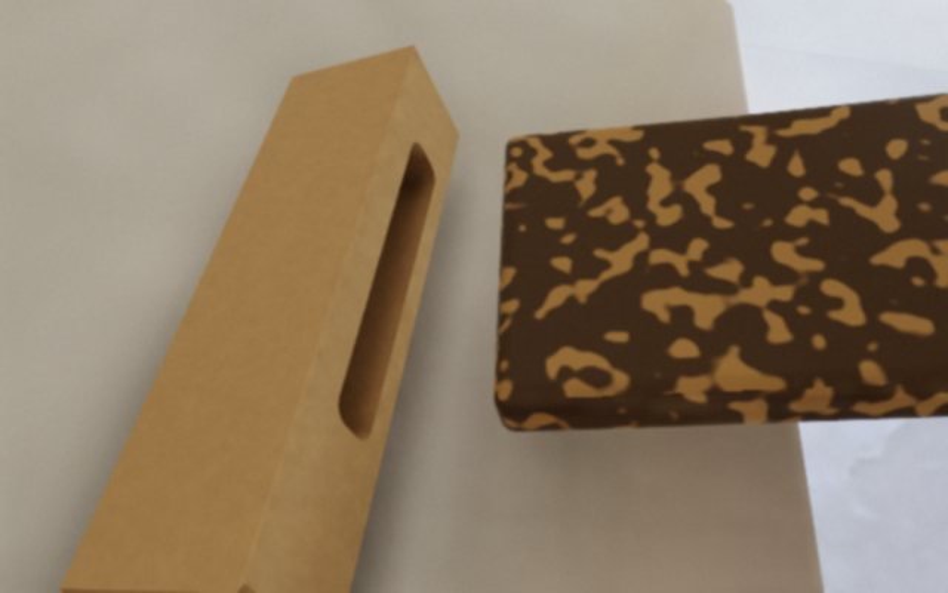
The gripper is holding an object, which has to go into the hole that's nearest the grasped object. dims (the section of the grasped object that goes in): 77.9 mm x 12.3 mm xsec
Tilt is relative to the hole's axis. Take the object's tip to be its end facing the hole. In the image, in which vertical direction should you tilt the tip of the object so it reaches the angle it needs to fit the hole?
Down
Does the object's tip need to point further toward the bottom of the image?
Yes
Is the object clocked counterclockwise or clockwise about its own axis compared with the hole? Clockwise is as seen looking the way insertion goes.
Clockwise
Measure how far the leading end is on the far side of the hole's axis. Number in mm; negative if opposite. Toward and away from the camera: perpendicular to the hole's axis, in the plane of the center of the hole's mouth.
-1.3
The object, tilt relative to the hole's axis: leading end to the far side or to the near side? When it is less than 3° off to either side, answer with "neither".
Near side
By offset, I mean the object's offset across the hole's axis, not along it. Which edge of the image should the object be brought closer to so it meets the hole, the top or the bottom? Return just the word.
top
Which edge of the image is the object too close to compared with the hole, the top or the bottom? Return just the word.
bottom
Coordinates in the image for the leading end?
[501, 265]
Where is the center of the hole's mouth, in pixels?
[393, 275]
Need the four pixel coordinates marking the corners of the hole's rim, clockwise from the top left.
[415, 135], [437, 175], [367, 448], [334, 413]
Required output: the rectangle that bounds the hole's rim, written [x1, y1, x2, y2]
[334, 135, 437, 448]
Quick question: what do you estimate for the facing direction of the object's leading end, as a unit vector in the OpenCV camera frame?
[-0.99, 0.06, 0.15]
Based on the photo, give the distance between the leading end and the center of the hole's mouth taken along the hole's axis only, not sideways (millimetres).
26.3
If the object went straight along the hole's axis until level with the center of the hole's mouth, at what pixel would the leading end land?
[391, 281]
